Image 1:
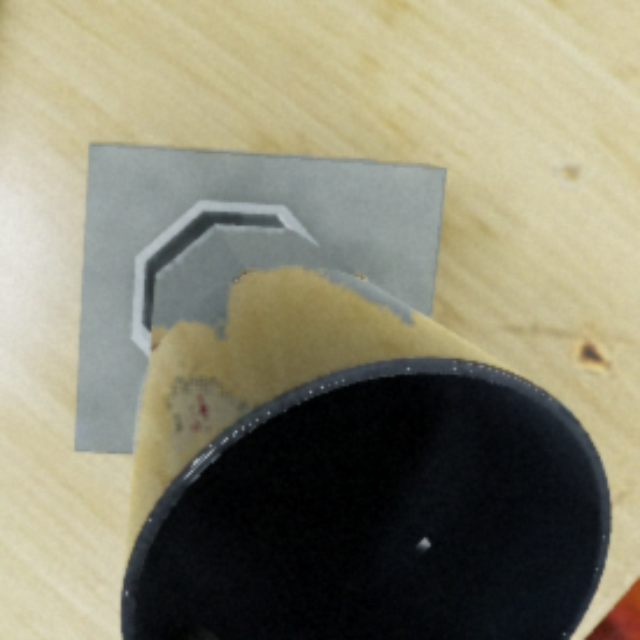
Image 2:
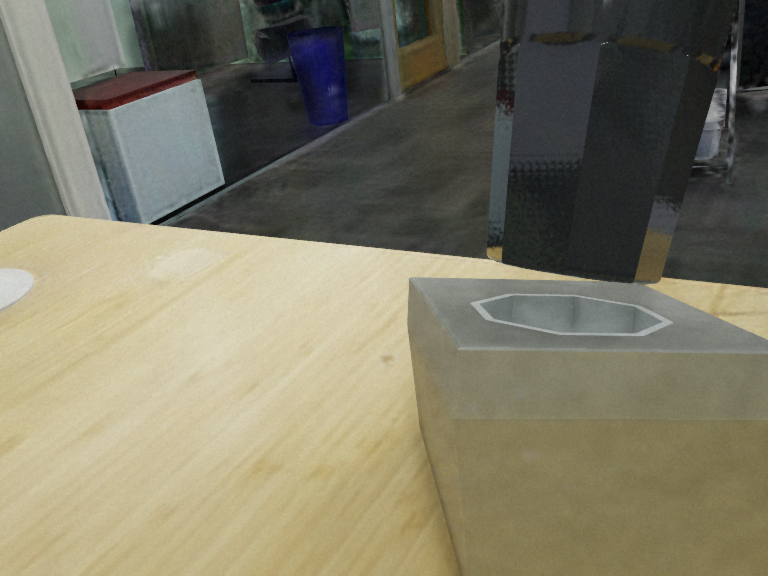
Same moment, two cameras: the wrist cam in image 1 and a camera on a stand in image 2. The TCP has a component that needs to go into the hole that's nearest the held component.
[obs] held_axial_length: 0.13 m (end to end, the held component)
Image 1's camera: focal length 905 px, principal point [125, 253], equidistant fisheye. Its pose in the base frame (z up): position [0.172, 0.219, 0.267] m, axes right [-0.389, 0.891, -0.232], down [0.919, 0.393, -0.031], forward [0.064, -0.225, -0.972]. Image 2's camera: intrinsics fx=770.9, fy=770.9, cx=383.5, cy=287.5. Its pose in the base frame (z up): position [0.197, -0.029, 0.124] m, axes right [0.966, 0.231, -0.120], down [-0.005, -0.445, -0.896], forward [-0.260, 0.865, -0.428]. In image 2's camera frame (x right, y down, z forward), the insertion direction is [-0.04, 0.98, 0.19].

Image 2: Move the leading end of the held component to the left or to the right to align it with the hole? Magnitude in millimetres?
0 mm
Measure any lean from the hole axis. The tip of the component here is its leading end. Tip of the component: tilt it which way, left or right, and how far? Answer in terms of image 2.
5° to the right
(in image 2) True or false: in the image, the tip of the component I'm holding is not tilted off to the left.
False
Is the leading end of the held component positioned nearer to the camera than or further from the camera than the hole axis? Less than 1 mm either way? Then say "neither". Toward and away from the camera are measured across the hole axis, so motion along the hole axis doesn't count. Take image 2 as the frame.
neither
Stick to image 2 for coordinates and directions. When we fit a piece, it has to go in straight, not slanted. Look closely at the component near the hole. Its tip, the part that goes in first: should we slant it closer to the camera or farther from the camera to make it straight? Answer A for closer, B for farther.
B
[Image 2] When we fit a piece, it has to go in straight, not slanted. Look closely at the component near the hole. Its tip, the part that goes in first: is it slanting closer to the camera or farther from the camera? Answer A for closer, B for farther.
A
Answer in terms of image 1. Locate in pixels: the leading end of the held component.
[242, 313]
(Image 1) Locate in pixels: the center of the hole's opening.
[235, 303]
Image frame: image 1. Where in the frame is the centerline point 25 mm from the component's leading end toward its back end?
[259, 345]
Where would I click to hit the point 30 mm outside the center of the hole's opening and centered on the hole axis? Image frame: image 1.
[248, 329]
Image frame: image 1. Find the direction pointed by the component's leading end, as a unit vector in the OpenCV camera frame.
[-0.05, -0.27, 0.96]
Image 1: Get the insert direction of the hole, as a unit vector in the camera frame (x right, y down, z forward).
[0.00, -0.16, 0.99]
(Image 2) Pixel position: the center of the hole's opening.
[568, 312]
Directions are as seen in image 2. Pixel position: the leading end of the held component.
[570, 271]
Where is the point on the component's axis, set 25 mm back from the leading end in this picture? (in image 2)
[583, 192]
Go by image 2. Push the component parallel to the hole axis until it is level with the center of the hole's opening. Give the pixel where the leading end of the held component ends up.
[566, 312]
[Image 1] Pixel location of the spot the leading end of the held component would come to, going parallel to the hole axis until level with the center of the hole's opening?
[237, 302]
